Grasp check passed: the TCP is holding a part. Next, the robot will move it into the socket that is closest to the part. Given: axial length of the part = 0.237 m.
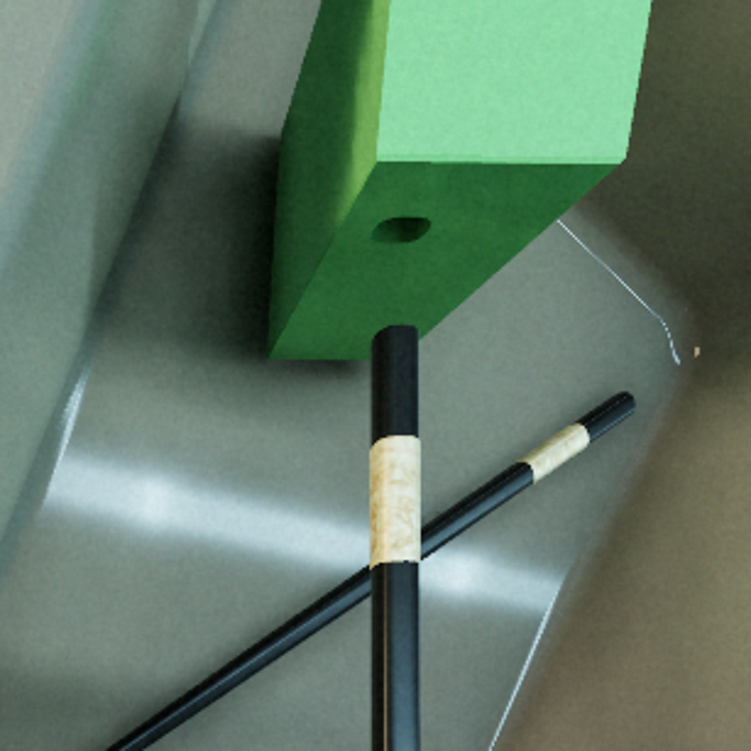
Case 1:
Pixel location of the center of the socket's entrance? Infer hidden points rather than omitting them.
(400, 230)
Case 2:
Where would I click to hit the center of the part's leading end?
(394, 334)
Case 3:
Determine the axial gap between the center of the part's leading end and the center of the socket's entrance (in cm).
1.34
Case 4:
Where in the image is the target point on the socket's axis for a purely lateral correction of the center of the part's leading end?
(390, 324)
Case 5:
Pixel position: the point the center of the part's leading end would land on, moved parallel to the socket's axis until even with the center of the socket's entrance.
(403, 244)
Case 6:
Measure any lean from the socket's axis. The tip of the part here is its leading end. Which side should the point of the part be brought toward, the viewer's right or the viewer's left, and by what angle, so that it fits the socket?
The viewer's right, 5.6°
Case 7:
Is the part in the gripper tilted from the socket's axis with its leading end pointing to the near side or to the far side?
far side
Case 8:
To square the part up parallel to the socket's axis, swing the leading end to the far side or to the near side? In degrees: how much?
12.6° to the near side
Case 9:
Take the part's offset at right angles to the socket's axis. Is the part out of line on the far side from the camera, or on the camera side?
On the far side from the camera, 4.8 mm.
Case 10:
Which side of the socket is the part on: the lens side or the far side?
the far side
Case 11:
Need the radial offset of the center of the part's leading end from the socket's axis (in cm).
0.49
